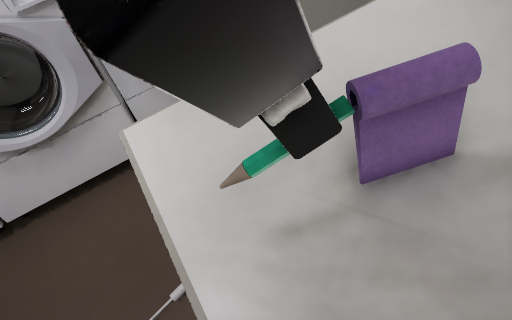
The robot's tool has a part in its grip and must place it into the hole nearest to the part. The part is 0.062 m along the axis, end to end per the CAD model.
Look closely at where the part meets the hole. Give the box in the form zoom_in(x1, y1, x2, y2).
zoom_in(310, 30, 410, 130)
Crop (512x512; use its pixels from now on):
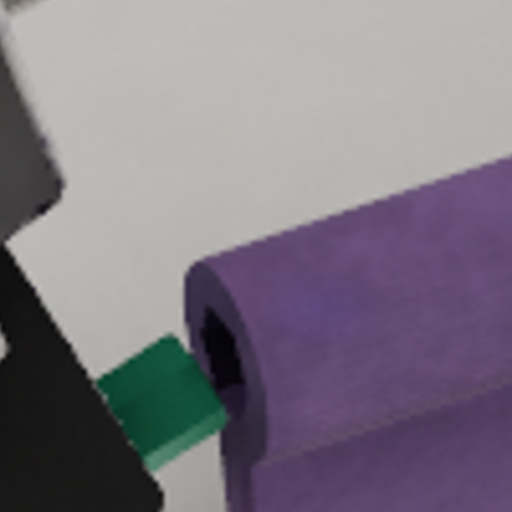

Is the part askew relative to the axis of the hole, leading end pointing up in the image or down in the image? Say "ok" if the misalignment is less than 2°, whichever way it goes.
up

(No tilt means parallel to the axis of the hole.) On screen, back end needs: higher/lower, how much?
Higher, 15.1°

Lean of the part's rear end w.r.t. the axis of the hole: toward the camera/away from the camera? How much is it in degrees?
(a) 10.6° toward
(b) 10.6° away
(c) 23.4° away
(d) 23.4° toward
b

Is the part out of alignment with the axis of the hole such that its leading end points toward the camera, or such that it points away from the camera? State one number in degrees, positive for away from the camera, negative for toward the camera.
-10.6

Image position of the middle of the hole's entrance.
(224, 364)

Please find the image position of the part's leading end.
(201, 376)

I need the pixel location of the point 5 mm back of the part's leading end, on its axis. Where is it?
(143, 414)

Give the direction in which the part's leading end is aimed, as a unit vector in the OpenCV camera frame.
[0.82, -0.53, -0.21]

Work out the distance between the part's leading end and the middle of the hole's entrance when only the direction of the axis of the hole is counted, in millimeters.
2

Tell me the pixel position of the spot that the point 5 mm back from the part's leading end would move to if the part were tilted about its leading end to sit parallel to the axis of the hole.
(138, 397)

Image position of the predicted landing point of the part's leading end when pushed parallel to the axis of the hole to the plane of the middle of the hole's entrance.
(224, 369)
